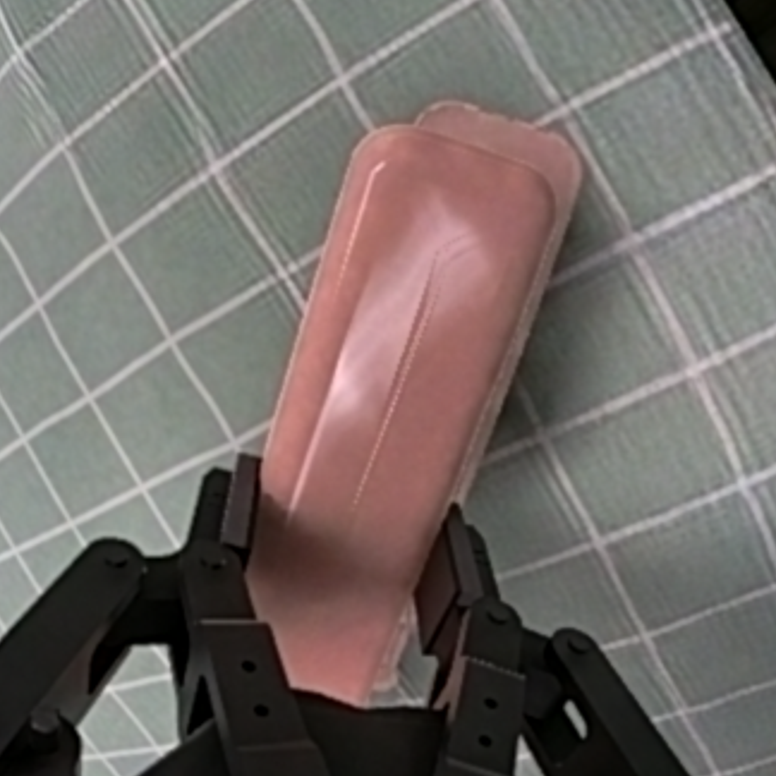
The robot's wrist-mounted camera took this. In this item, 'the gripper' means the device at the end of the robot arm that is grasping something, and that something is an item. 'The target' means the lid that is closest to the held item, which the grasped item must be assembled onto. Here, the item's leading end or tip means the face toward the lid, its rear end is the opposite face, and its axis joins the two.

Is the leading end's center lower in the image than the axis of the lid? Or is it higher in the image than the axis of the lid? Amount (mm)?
3.8 mm lower
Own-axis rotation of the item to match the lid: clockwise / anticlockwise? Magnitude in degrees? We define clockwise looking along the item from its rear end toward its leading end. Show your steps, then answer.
Across its leading end, its midline runs from [253, 488] to [418, 525]
Matched to the lid, that would run from [253, 489] to [419, 523]
So it's rolled about 1° clockwise
Answer: 1 deg anticlockwise
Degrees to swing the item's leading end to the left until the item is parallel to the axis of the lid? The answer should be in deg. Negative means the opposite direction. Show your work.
Leading end at [337, 507]
20 mm back along its center line: [341, 551]
If it were straight, that would be at [308, 546]
The difference has a component of 30.5 px to the right
At about 4.01 px/mm, that's 30.5 / 4.01 = 7.6 mm
Its rear end leans asin(7.6 / 20) = 22° that way, so its leading end points to the left
Answer: -22
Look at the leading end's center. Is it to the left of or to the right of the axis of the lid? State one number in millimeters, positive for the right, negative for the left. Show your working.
Leading end at [337, 507], lid at [403, 445]
Gap along the axis ≈ 34.9 mm
Pushed straight on, it lands at [377, 454]
Its miss has a component of 26.1 px to the left
Scale that way ≈ 3.24 px/mm
Offset = 26.1 / 3.24 = 8.1 mm
Answer: -8.1
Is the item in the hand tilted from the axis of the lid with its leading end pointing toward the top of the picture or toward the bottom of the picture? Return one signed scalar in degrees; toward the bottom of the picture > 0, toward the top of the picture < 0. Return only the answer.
-3
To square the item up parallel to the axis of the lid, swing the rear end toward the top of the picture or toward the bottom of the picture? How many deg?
3 deg up
